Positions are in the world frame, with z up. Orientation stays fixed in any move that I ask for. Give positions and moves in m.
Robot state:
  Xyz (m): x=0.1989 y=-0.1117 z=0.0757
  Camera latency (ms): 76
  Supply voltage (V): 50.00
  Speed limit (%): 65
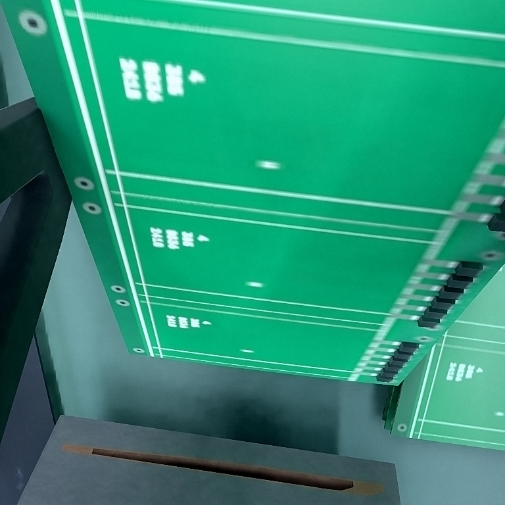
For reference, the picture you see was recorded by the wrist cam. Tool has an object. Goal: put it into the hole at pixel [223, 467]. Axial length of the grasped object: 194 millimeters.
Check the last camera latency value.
76 ms
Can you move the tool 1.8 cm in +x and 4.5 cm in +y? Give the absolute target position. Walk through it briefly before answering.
Now at x=0.1989 y=-0.1117 z=0.0757
Move by x=0.0180 y=0.0450 z=0.0000
x: 0.1989 + 0.0180 = 0.2169
y: -0.1117 + 0.0450 = -0.0667
z: 0.0757 + 0.0000 = 0.0757
Answer: x=0.2169 y=-0.0667 z=0.0757
